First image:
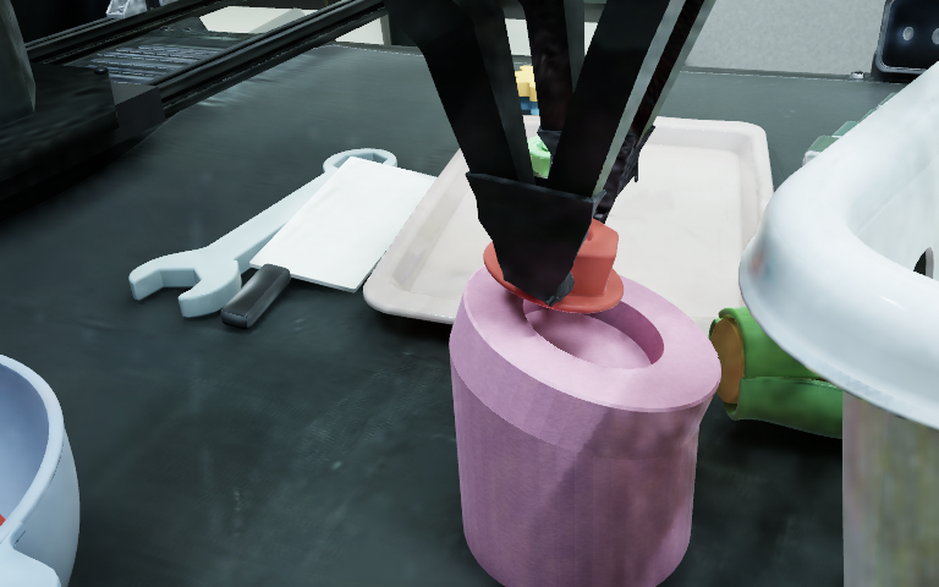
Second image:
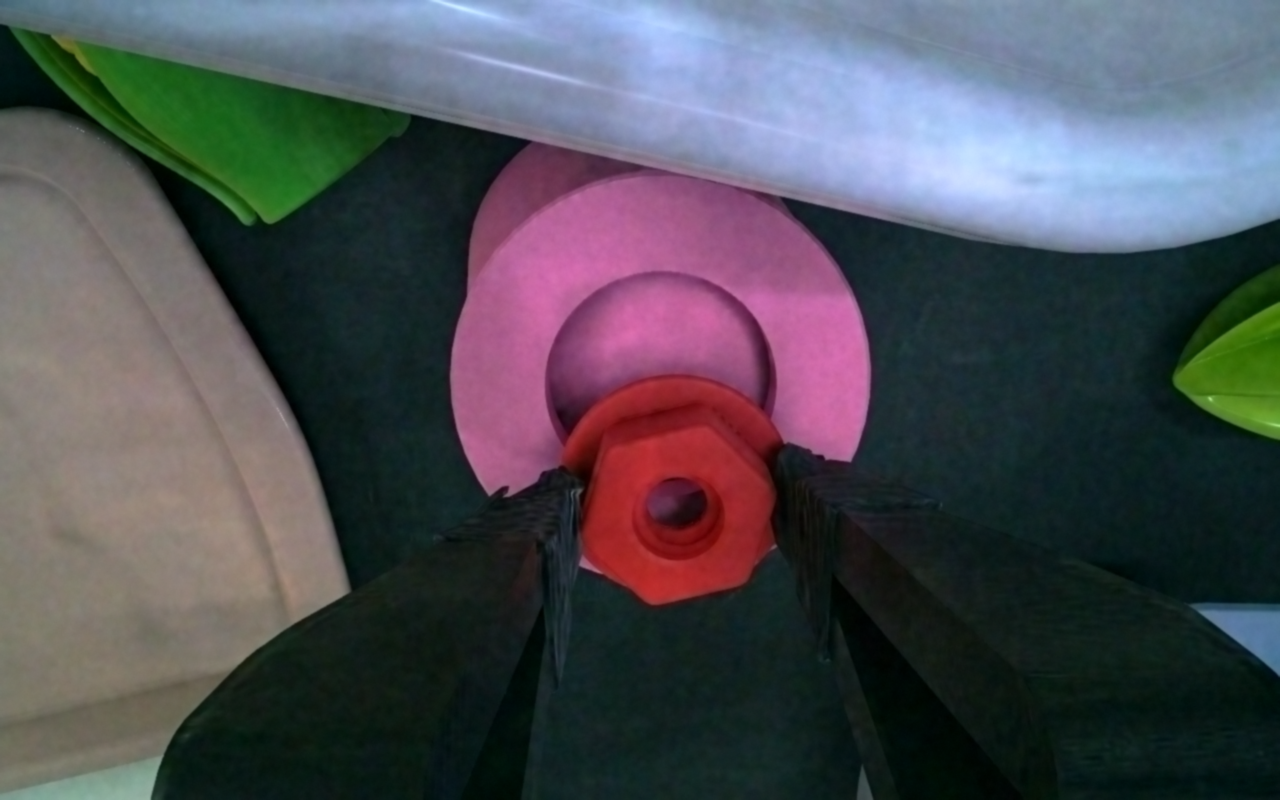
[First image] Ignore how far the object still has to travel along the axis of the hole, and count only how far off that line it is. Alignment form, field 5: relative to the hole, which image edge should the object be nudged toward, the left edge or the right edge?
Right edge
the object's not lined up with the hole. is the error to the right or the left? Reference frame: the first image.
to the left
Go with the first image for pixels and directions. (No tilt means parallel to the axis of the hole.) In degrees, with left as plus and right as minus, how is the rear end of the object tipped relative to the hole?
+1.5°
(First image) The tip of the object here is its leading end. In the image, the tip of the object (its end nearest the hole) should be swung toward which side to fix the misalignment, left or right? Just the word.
left
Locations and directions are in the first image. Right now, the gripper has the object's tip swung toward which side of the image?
Right
